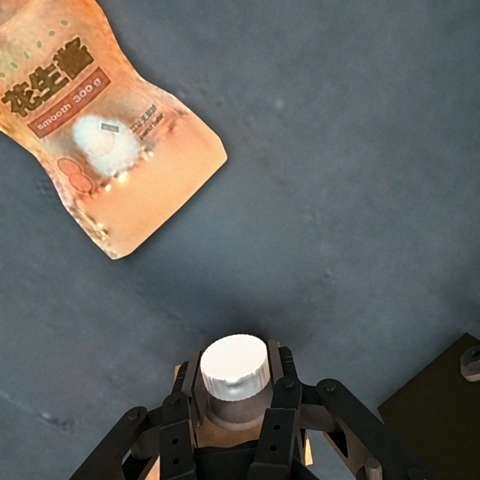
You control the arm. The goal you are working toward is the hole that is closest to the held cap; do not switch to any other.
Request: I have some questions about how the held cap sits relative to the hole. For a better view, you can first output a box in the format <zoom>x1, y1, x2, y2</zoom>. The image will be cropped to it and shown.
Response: <zoom>170, 300, 330, 460</zoom>
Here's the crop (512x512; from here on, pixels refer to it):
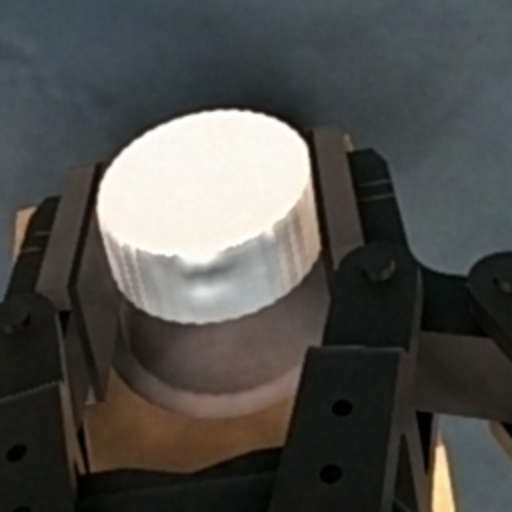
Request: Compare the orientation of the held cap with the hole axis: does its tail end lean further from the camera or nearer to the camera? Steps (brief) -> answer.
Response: Leading end at [218, 238]
10 mm back along its center line: [207, 193]
If it were straight, that would be at [206, 199]
The difference has a component of 5.8 px further from the camera
At about 4.29 px/mm, that's 5.8 / 4.29 = 1.4 mm
Its tail end leans asin(1.4 / 10) = 8° that way, so its leading end points nearer to the camera
Answer: Further
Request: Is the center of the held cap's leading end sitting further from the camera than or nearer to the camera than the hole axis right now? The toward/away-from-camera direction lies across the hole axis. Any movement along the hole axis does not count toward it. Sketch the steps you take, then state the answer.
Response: Leading end at [218, 238], hole at [229, 288]
Gap along the axis ≈ 17.0 mm
Pushed straight in, it lands at [235, 300]
Its miss has a component of 14.2 px nearer to the camera
Scale that way ≈ 4.46 px/mm
Offset = 14.2 / 4.46 = 3.2 mm
Answer: Nearer
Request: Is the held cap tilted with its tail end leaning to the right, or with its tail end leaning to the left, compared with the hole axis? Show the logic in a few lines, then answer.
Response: Leading end at [218, 238]
10 mm back along its center line: [207, 193]
If it were straight, that would be at [206, 199]
The difference has a component of 2.4 px to the right
At about 5.68 px/mm, that's 2.4 / 5.68 = 0.4 mm
Its tail end leans asin(0.4 / 10) = 2° that way, so its leading end points to the left
Answer: Right
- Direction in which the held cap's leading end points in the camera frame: [0.18, 0.93, 0.32]
